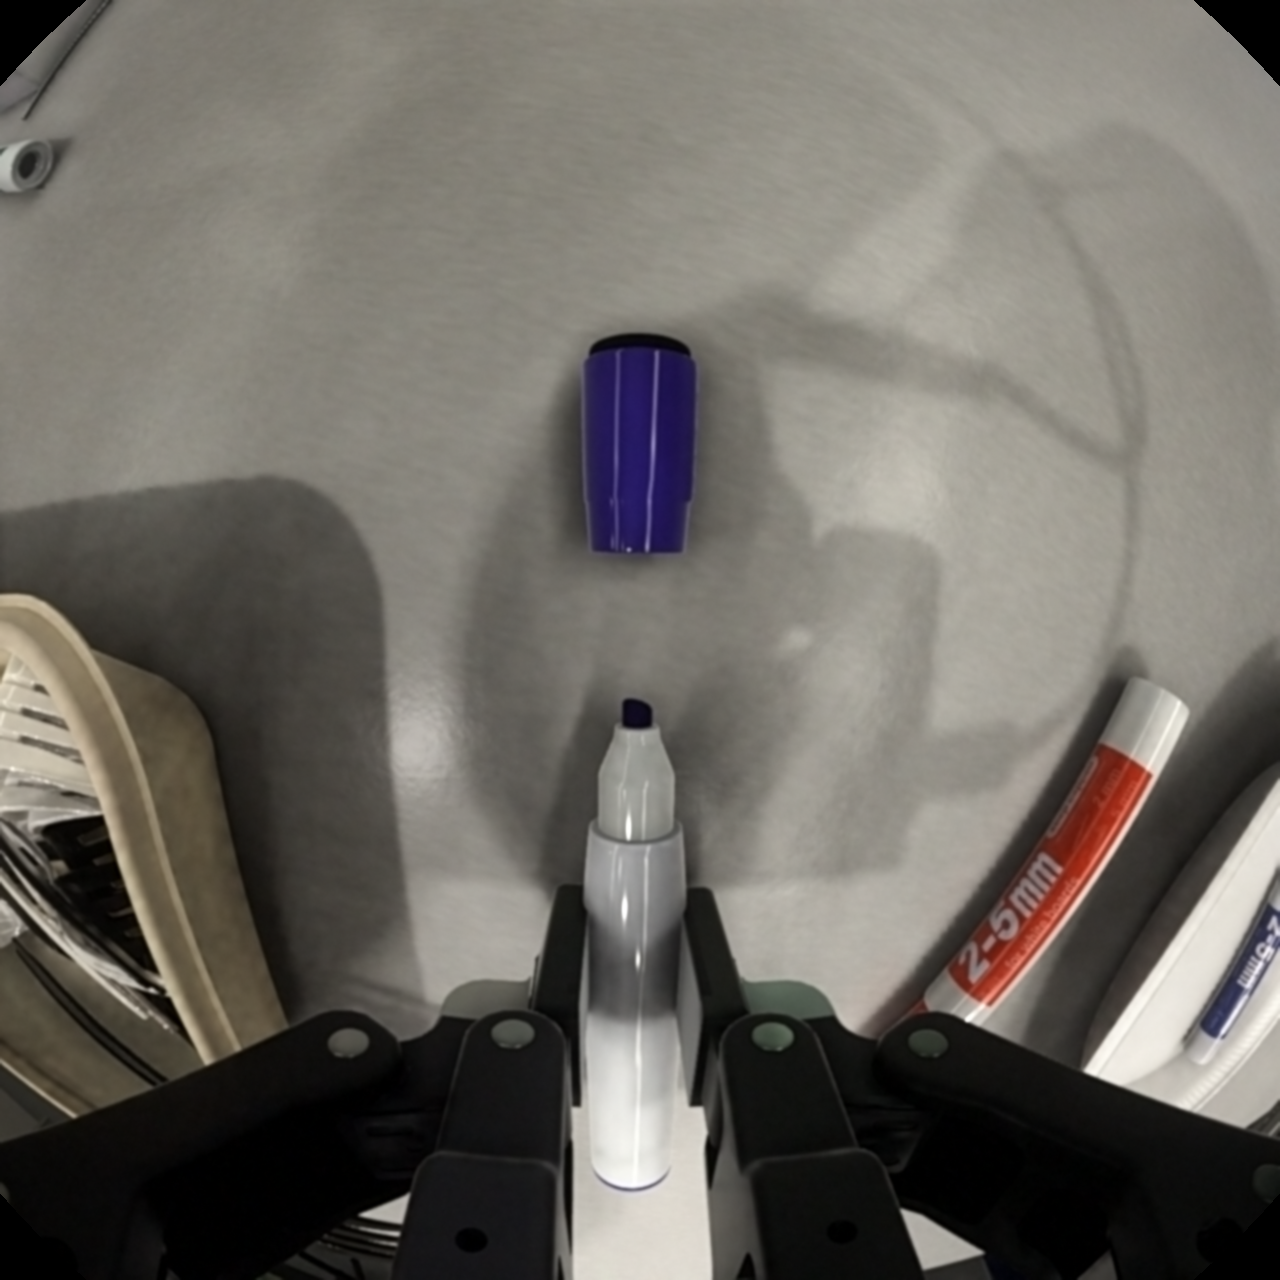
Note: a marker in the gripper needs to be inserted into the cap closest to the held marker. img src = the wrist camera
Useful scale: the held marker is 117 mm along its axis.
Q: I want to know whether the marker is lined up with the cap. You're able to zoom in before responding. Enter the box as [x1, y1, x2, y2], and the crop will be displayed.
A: [490, 460, 910, 880]
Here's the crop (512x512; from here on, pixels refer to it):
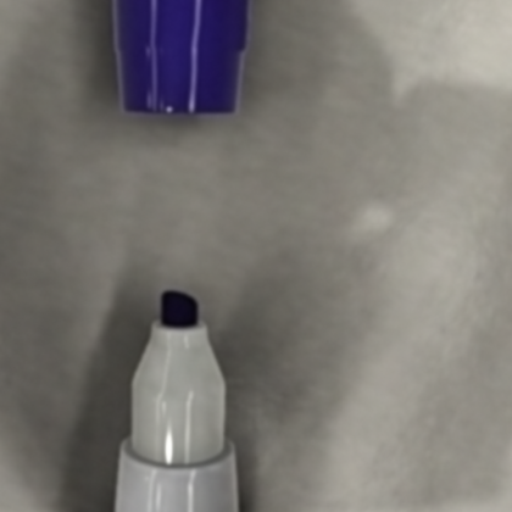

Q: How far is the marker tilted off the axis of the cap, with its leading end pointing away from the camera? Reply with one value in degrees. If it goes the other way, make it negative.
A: 4

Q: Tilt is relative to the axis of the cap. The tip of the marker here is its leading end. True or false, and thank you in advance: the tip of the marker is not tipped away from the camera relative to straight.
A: False

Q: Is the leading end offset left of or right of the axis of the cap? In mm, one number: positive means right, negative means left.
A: -0.1
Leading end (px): (176, 288)
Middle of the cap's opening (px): (179, 112)
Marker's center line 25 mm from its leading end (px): (174, 470)
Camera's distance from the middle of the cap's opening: 9.0 cm
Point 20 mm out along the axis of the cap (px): (177, 268)
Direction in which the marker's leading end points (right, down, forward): [0.01, -1.00, -0.09]
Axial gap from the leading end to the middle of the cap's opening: 21.9 mm
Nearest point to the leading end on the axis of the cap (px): (177, 282)
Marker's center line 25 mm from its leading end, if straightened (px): (175, 464)
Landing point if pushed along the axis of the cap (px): (178, 113)
